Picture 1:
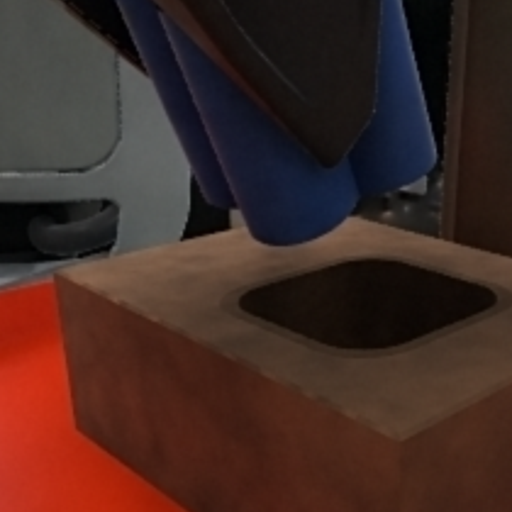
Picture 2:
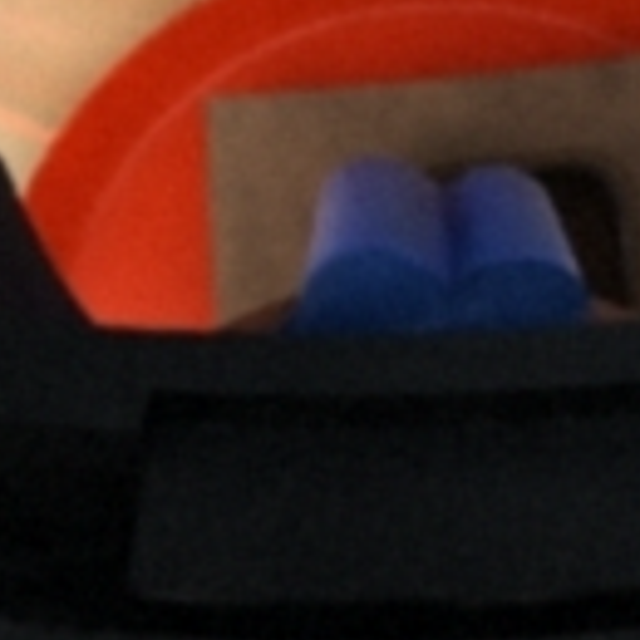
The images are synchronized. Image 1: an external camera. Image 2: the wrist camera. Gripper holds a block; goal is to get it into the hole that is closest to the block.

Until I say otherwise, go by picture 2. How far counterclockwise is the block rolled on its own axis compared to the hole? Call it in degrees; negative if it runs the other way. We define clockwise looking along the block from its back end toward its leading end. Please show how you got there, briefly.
Across its leading end, its midline runs from (314, 256) to (545, 275)
Matched to the hole, that would run from (315, 277) to (545, 254)
So it's rolled about 11° clockwise
=> -11
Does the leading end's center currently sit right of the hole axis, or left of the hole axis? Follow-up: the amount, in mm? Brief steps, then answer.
Leading end at (430, 267), hole at (526, 269)
Gap along the axis ≈ 19.5 mm
Pushed straight in, it lands at (440, 266)
Its miss has a component of 86.6 px left
Scale that way ≈ 5.79 px/mm
Offset = 86.6 / 5.79 = 15.0 mm
=> left, 15.0 mm
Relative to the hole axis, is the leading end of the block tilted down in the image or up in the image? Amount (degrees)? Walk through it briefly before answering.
Leading end at (430, 267)
20 mm back along its center line: (434, 320)
If it were straight, that would be at (418, 269)
The difference has a component of 51.4 px down in the image
At about 6.93 px/mm, that's 51.4 / 6.93 = 7.4 mm
Its back end leans asin(7.4 / 20) = 22° that way, so its leading end points up in the image
=> up, 22°
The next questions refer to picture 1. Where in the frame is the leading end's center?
(318, 173)
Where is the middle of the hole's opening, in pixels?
(368, 297)
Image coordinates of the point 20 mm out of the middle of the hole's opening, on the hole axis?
(366, 184)
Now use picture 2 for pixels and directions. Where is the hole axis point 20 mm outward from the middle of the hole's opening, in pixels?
(526, 271)
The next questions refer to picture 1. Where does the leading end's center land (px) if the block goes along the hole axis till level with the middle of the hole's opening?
(322, 276)
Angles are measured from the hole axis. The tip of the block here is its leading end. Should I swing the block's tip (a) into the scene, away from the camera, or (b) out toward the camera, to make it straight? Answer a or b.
b
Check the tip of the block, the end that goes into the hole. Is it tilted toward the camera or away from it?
Away from it
